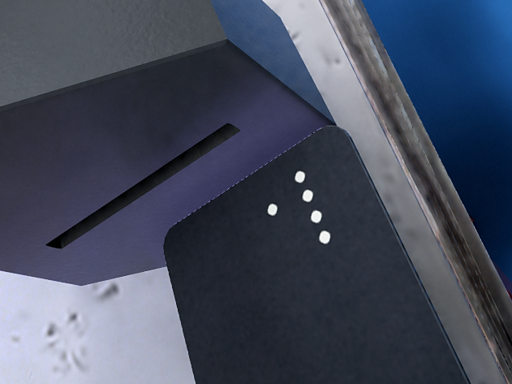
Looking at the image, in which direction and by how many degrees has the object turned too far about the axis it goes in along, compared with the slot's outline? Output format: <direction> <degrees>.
counterclockwise 6
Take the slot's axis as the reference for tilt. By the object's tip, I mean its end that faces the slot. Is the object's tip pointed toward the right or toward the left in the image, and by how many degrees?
Toward the right, 2°
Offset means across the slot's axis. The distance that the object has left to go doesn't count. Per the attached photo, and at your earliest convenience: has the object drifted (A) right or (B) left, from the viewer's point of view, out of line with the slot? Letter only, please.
A
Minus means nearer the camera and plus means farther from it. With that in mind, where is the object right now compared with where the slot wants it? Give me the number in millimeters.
-7.1 mm
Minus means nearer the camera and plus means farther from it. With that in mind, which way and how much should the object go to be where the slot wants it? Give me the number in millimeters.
+7.1 mm
